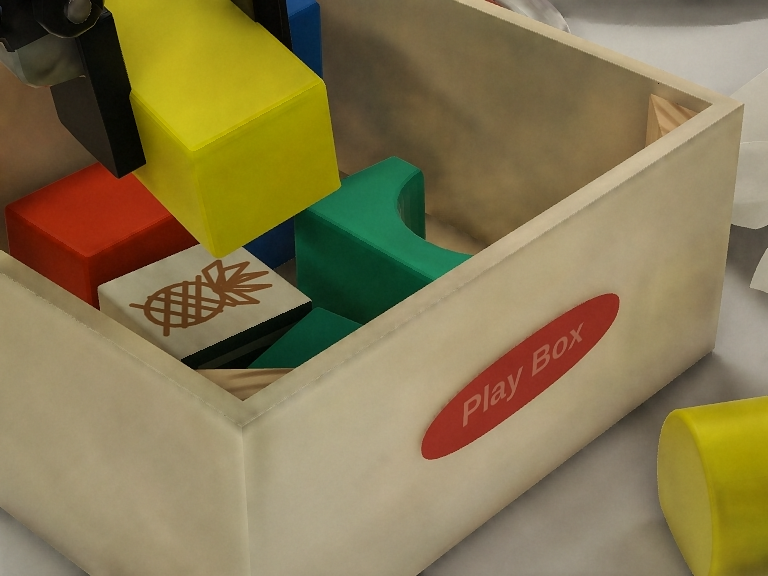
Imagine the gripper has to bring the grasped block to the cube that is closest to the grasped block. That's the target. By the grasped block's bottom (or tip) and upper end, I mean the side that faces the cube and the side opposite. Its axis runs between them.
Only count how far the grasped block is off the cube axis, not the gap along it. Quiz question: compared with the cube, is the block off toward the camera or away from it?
Away from it
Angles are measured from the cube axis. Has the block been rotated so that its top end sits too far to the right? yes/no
no
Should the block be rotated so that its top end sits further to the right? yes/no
yes
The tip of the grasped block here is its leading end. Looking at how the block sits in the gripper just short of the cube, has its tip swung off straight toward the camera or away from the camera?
Its tip has swung 14° away from the camera.
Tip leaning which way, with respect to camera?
Away from the camera.
